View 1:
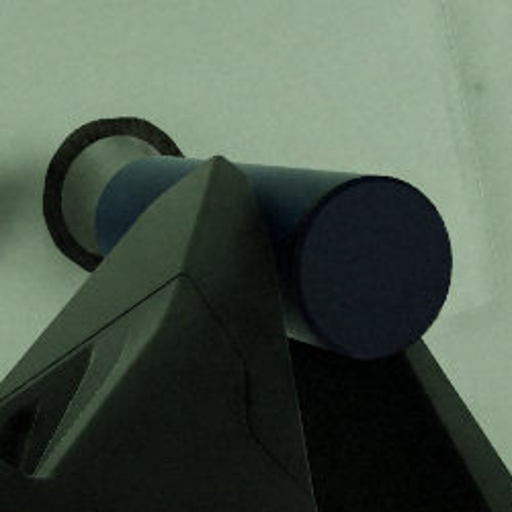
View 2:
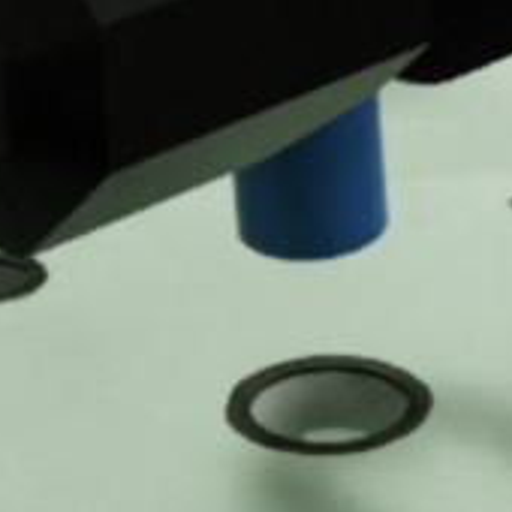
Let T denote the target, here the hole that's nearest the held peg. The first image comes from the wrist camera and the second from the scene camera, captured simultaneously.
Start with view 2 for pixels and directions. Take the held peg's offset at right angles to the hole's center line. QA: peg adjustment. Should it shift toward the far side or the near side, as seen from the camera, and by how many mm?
Far side, 4 mm
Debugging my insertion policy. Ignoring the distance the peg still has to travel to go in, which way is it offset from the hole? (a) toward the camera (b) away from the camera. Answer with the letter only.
a
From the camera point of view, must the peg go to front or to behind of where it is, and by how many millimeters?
To behind, 4 mm
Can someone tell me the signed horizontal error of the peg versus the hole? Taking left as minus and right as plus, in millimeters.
-1 mm
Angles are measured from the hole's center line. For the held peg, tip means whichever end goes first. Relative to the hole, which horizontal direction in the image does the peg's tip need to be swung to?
Left
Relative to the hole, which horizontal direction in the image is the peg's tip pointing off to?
Right
